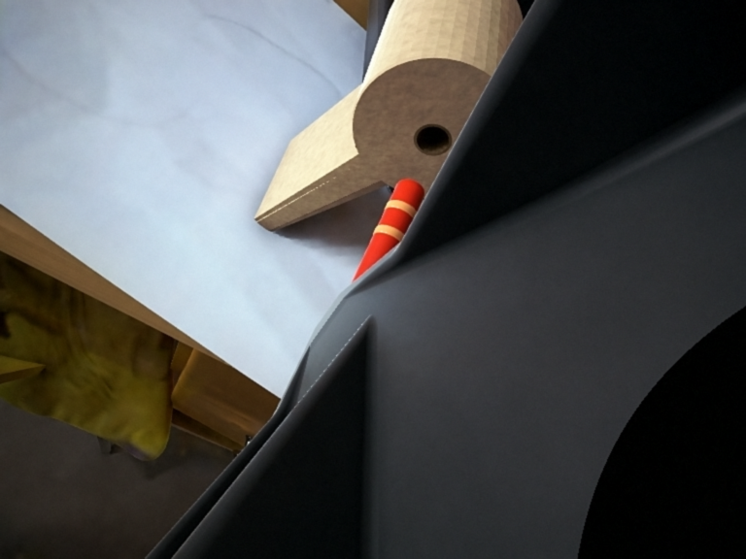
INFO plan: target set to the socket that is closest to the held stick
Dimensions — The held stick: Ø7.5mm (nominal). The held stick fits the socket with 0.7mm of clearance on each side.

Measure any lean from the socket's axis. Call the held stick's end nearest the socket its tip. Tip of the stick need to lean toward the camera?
No

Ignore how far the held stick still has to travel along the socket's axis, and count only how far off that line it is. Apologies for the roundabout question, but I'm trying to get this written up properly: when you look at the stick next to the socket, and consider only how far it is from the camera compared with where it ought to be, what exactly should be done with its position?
Move it farther from the camera

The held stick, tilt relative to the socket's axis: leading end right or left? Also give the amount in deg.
Right, 11°

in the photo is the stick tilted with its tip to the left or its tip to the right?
right

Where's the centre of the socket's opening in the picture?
x=432, y=140

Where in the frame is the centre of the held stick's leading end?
x=412, y=186

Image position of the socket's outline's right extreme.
x=448, y=143

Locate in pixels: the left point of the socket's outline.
x=416, y=137

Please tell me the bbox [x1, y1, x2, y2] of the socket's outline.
[416, 126, 449, 153]

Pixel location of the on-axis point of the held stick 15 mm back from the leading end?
x=389, y=239

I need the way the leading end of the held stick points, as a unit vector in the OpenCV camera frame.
[0.39, -0.87, 0.30]

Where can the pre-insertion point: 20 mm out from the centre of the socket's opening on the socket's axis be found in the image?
x=422, y=192

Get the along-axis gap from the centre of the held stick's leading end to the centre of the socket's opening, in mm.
23 mm

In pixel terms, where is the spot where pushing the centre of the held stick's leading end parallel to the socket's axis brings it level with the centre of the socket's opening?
x=425, y=124
